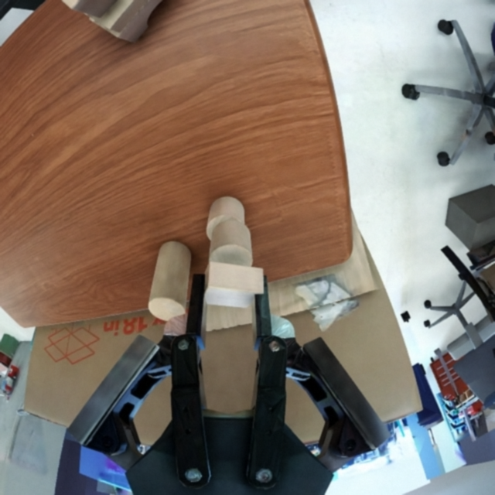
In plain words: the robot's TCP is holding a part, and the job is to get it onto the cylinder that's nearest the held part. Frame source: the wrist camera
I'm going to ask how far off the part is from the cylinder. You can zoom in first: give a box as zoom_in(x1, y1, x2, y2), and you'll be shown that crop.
zoom_in(140, 200, 260, 320)
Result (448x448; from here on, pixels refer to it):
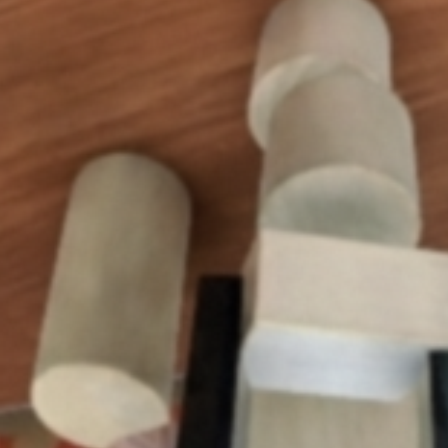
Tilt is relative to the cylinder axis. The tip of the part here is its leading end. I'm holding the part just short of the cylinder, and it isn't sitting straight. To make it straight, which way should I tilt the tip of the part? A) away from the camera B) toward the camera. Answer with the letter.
A
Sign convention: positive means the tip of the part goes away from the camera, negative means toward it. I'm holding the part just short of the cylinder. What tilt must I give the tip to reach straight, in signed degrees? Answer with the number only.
23
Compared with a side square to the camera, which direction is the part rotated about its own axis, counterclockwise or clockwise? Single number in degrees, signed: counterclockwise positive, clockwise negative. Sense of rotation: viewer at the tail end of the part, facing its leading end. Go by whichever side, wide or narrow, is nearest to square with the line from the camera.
-14
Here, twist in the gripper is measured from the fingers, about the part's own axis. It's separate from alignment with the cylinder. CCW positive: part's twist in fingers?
-15°
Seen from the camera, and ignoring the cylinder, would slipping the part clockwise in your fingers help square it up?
No
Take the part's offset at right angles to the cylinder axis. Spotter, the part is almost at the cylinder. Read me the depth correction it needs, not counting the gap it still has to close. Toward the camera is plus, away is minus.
-7 mm
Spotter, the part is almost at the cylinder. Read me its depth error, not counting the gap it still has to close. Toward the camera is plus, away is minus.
+7 mm
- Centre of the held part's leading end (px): [337, 278]
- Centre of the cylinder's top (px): [339, 233]
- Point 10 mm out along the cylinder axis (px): [338, 273]
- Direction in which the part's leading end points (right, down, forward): [-0.01, -0.87, 0.50]
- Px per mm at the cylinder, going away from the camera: 4.3
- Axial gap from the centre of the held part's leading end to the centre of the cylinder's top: 18 mm
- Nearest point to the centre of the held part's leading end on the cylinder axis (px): [337, 309]
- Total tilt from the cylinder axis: 23 deg
